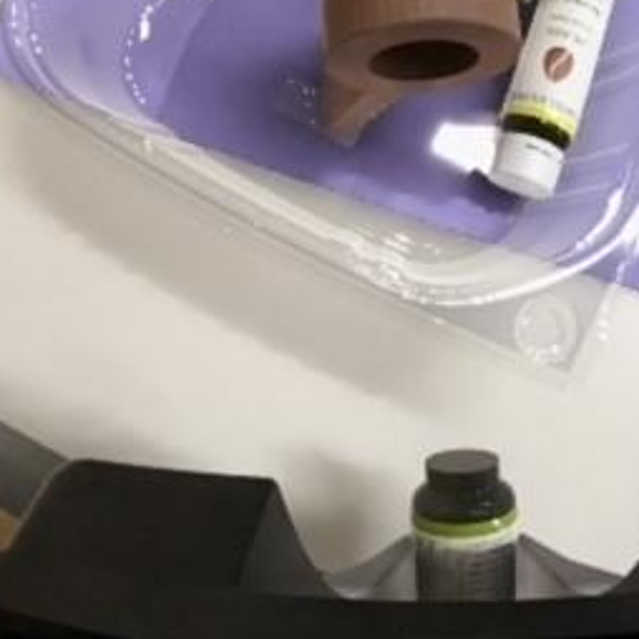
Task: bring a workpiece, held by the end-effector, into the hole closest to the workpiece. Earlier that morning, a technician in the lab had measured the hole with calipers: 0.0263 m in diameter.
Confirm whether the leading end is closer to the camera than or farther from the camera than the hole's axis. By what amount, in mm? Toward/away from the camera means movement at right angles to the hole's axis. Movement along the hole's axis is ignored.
Closer, 0.3 mm

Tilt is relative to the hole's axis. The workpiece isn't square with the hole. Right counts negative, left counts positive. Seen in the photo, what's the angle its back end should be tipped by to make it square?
-3°

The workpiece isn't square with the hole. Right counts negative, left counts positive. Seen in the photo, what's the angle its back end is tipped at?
3°

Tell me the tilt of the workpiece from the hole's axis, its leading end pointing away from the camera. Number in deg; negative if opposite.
-6

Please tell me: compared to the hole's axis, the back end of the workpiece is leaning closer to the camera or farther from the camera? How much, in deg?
Farther, 6°

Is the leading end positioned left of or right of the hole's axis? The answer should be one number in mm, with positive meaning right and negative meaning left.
0.4

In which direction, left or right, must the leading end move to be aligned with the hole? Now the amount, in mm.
Left, 0.4 mm
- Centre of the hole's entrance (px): x=423, y=62
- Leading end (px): x=462, y=460
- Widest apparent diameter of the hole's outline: 113 px
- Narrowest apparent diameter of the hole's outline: 40 px
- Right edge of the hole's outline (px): x=480, y=57
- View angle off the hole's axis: 69°
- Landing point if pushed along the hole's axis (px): x=425, y=61
